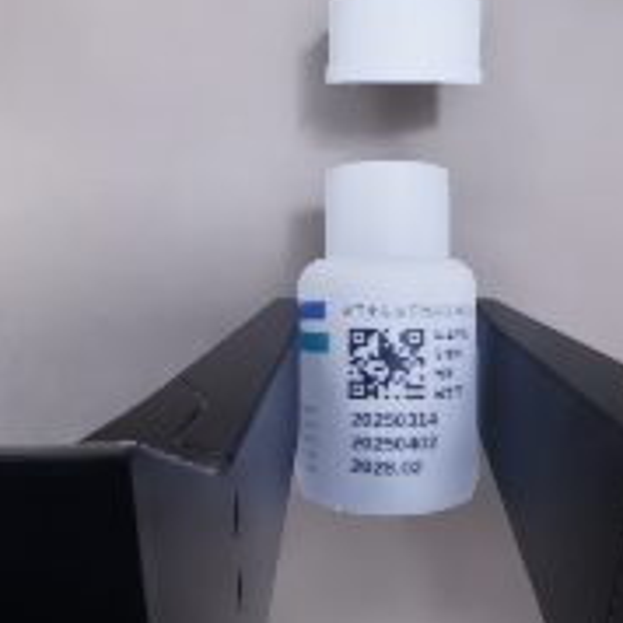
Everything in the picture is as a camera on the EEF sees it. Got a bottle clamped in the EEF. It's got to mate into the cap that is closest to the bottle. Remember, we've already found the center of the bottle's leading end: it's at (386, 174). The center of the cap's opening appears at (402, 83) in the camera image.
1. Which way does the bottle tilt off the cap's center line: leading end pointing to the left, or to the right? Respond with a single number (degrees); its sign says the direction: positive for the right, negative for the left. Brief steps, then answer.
Leading end at (386, 174)
30 mm back along its center line: (386, 368)
If it were straight, that would be at (383, 356)
The difference has a component of 3.8 px to the right
At about 6.31 px/mm, that's 3.8 / 6.31 = 0.6 mm
Its tail end leans asin(0.6 / 30) = 1° that way, so its leading end points to the left
=> -1
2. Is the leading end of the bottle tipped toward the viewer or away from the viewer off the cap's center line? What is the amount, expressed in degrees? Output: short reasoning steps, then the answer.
If it were straight, the bottle would be seen about 96° from end-on
It's seen about 79° from end-on
Its tail end leans 96 - 79 = 17° toward the viewer, so its leading end points away from the viewer
=> away, 17 deg
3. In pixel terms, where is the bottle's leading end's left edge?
(326, 174)
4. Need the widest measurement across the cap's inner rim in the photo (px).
132 px
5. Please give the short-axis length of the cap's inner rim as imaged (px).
4 px
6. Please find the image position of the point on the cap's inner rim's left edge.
(337, 82)
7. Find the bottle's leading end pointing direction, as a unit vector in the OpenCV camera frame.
[0.00, -1.00, 0.09]
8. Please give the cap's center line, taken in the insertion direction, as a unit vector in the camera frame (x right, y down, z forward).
[0.01, -0.98, -0.21]
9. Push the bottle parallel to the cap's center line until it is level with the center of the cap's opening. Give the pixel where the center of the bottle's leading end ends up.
(388, 82)
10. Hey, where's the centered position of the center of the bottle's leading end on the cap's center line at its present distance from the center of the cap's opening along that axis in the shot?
(400, 170)
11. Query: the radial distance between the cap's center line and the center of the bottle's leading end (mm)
7.4 mm
